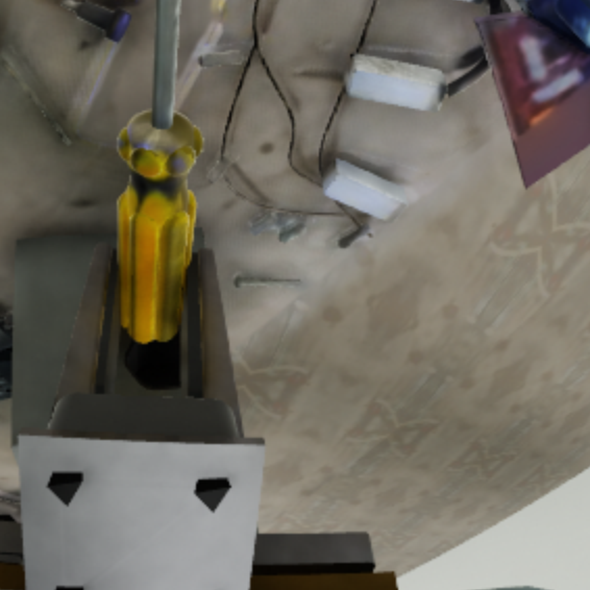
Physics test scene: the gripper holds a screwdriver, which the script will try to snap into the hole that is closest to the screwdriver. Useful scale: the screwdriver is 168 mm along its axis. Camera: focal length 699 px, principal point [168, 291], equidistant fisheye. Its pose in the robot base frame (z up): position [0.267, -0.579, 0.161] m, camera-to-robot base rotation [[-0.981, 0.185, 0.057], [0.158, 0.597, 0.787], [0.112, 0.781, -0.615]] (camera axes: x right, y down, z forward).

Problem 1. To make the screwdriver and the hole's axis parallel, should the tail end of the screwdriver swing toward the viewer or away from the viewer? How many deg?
Toward, 1.0°
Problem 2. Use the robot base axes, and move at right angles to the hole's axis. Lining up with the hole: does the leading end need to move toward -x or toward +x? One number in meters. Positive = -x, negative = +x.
0.003
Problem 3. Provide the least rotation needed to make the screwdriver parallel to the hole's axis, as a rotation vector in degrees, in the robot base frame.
[-1, 0, 1]
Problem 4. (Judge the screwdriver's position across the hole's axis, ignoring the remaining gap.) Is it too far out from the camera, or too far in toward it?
Too far out from the camera, 6 mm.
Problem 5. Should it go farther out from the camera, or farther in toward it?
Farther in toward the camera, 6 mm.
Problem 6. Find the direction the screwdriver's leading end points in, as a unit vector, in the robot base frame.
[0.21, 0.98, 0.01]
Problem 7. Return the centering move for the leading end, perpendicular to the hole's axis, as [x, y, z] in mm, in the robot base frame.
[-2.9, 0.6, 6.2]
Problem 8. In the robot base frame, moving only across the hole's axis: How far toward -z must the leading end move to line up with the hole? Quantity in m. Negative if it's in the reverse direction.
-0.006
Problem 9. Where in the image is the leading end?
[150, 322]
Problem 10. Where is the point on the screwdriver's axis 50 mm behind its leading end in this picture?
[157, 193]
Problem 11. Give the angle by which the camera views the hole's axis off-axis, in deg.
33.0°
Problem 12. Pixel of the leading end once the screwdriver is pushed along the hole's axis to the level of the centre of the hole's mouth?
[150, 341]
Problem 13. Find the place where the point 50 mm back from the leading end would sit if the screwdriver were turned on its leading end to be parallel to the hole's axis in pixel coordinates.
[154, 195]
